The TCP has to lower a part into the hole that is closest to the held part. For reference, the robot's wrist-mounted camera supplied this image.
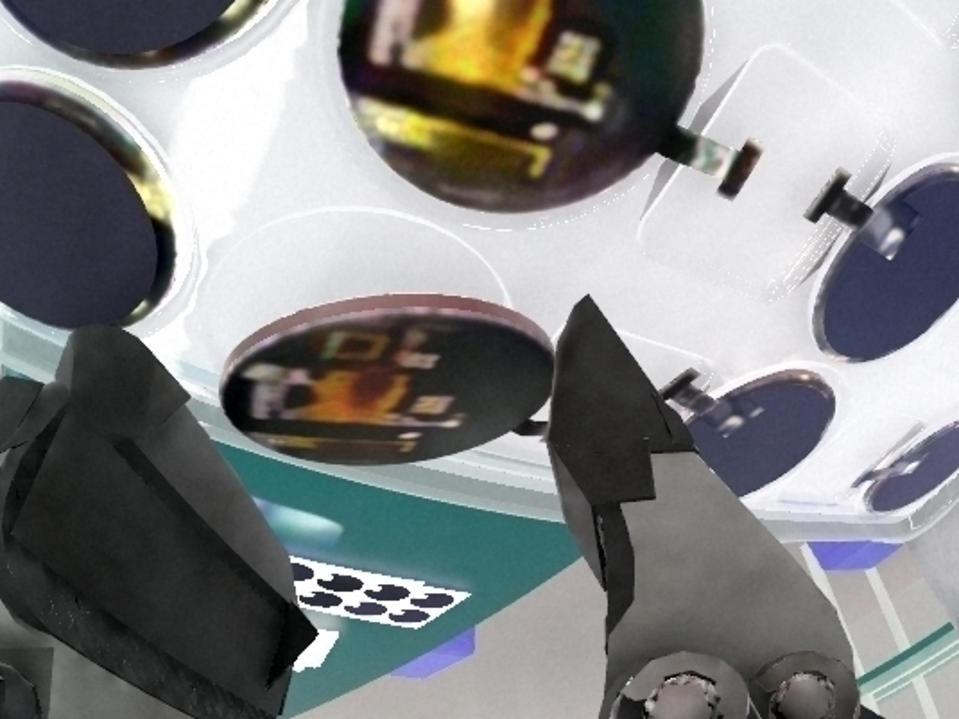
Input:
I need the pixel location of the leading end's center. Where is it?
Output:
(389, 387)
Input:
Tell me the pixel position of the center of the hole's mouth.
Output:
(356, 344)
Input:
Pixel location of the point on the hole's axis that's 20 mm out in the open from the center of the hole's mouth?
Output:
(349, 447)
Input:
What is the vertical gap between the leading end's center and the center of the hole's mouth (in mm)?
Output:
12.2
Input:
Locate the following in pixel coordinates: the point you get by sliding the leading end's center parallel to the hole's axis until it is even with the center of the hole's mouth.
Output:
(390, 327)
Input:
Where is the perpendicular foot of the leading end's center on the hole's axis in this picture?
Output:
(352, 403)
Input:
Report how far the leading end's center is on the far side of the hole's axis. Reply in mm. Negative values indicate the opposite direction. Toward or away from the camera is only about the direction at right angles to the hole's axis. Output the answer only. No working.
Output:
-4.0
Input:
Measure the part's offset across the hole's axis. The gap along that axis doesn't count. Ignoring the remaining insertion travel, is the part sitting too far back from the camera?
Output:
No.
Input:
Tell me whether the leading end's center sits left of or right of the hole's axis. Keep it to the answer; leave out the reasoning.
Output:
Right
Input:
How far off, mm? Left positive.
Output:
-5.0 mm
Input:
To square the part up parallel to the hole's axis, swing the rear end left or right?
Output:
Left
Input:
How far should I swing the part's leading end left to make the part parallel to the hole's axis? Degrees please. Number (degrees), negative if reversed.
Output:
-6.1
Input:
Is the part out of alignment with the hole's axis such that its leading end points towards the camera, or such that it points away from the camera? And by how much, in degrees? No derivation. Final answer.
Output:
13.6 deg towards
